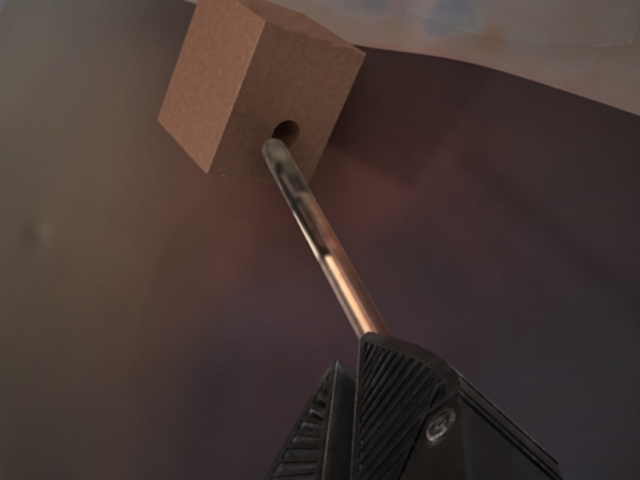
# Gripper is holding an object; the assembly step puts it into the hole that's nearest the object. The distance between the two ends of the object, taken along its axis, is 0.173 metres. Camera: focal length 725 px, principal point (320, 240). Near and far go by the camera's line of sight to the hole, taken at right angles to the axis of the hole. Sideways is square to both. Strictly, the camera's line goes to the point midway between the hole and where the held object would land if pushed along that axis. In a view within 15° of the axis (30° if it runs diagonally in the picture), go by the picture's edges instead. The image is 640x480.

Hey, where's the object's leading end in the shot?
(270, 144)
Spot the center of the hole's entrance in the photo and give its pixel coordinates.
(285, 135)
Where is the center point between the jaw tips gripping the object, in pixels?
(388, 387)
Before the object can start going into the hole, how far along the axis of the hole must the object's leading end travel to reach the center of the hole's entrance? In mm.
9.3 mm
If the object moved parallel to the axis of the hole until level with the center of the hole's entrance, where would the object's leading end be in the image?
(257, 132)
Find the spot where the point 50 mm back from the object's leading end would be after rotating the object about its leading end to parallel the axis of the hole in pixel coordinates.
(359, 225)
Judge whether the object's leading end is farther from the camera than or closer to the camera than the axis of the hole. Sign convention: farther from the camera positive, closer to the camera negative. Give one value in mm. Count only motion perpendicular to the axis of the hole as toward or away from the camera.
-10.1
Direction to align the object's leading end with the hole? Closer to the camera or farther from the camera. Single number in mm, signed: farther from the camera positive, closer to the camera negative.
10.1
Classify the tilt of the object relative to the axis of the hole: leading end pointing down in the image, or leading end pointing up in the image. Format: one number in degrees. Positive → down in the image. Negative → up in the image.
-13.0
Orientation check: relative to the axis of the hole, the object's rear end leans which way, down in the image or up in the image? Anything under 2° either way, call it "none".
down
